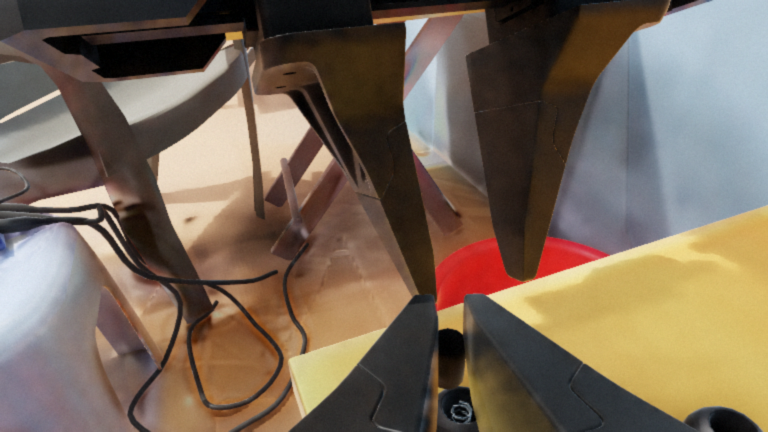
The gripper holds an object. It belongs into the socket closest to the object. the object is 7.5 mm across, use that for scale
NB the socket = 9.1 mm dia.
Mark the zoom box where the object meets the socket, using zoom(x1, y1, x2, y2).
zoom(380, 262, 550, 432)
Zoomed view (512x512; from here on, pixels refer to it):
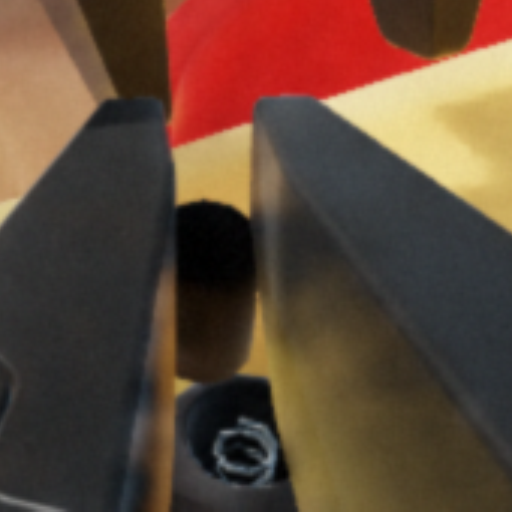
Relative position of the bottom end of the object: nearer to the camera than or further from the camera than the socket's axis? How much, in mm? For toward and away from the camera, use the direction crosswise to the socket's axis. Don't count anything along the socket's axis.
1.6 mm further
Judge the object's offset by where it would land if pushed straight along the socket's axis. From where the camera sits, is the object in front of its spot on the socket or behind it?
behind
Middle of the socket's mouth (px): (247, 432)
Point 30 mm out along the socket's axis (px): (266, 137)
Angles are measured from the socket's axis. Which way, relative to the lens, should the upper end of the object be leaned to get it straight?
Away from the lens
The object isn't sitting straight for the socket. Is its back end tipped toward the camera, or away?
Toward
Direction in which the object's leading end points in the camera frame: [0.04, 0.76, 0.65]
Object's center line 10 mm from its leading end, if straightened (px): (204, 245)
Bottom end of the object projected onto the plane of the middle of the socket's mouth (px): (198, 410)
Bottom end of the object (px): (200, 341)
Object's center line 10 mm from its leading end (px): (206, 262)
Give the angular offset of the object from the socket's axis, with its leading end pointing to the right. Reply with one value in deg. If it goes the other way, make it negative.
-1
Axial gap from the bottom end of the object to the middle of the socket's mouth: 7.9 mm
